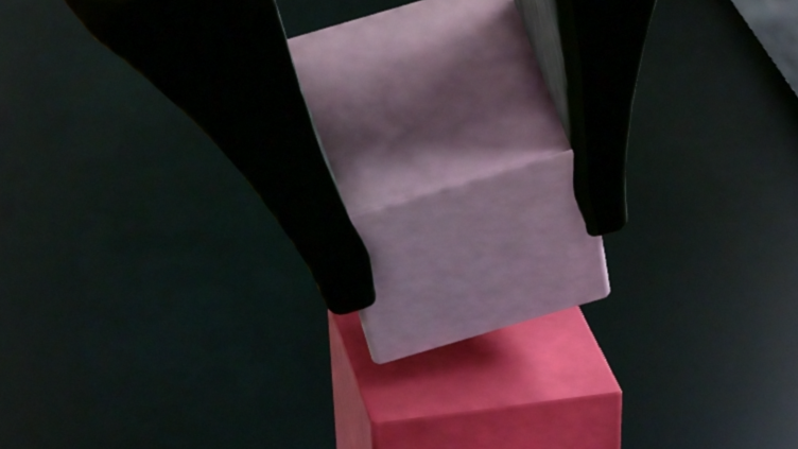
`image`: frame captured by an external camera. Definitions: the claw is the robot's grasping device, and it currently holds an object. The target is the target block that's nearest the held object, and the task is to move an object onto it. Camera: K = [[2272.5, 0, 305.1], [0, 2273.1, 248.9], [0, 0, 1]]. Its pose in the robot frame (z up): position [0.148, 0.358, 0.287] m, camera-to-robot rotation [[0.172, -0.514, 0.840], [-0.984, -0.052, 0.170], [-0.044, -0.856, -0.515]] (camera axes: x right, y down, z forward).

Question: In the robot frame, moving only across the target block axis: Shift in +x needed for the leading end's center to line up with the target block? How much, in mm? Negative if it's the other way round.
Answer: -4.1
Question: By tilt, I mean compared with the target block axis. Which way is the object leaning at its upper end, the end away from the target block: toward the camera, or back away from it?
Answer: Toward the camera
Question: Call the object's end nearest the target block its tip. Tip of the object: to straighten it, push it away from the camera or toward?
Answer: Toward
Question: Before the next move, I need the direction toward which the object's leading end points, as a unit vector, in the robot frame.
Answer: [0.36, -0.09, -0.93]
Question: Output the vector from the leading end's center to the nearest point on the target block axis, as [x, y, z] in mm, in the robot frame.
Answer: [-4.1, -1.3, 0.0]
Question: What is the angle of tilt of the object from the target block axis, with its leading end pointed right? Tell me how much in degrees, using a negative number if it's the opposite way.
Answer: 8
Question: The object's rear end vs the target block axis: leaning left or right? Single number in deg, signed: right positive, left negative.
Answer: -8
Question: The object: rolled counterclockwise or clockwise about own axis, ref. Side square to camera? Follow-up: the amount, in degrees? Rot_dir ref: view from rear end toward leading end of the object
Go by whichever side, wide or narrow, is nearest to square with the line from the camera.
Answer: counterclockwise, 5°
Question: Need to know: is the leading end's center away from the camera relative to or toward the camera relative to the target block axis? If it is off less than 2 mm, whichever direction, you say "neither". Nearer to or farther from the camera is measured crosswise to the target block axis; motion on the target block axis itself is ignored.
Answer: away
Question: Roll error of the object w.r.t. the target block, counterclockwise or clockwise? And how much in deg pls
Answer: 0°
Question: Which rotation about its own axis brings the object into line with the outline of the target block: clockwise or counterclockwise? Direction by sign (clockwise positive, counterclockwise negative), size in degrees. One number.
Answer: 0
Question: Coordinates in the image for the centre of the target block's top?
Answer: [469, 339]
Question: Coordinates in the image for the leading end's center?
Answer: [462, 242]
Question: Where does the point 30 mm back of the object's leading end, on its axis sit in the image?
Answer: [431, 106]
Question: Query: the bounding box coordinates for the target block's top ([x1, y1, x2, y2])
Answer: [324, 262, 625, 425]
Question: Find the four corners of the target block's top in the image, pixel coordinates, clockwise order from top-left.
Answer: [324, 292], [559, 262], [625, 390], [369, 425]
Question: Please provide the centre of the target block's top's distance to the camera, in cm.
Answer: 33.6 cm
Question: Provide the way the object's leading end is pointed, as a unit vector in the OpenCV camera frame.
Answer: [0.20, 0.61, 0.76]
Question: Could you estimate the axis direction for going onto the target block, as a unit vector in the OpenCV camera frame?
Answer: [0.04, 0.86, 0.51]
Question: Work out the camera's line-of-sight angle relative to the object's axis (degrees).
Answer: 39°
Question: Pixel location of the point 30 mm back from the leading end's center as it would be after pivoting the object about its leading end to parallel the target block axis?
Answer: [460, 57]
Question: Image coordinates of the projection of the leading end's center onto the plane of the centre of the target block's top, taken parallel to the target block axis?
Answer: [463, 323]
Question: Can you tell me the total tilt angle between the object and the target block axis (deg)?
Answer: 22°
